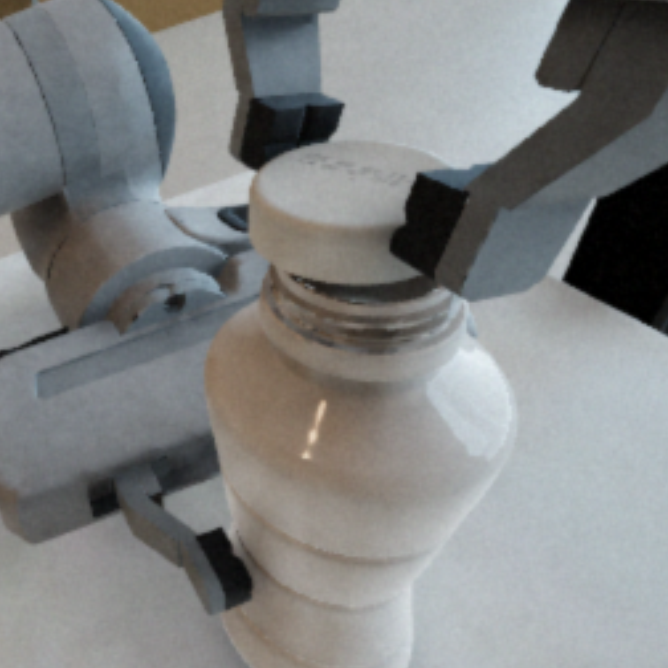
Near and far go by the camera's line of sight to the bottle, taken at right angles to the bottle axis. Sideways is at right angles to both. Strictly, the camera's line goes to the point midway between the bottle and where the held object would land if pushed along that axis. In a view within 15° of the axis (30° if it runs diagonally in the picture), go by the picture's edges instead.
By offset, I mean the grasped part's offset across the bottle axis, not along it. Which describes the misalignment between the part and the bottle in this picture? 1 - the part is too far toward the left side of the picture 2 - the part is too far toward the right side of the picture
1
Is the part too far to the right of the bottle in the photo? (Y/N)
N
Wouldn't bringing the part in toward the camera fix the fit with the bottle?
Yes
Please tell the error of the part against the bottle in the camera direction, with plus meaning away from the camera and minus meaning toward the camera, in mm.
+3.8 mm
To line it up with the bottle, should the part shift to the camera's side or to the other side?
the camera's side
